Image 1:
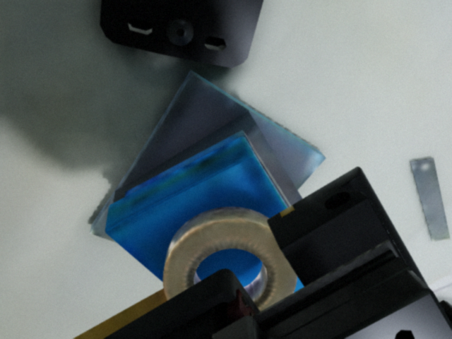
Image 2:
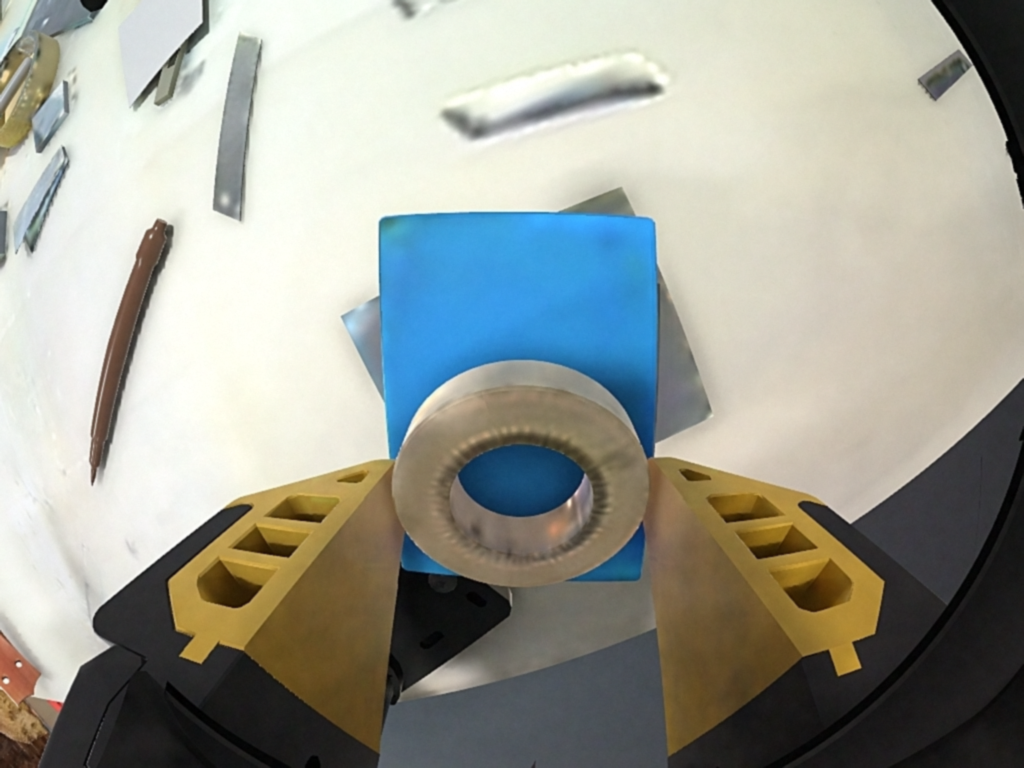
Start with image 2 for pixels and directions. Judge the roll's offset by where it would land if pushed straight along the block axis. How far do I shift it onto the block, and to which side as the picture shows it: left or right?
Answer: 1.2 mm to the right

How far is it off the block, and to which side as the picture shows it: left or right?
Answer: 1.2 mm to the left

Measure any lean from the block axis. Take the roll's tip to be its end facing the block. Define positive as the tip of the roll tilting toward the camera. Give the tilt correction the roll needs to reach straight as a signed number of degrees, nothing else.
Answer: -14

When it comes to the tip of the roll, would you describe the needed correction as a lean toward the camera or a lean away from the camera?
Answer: Away

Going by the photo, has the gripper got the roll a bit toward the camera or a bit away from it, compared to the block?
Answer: A bit away from the camera, 9.1 mm.

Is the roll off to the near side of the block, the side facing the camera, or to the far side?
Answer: far
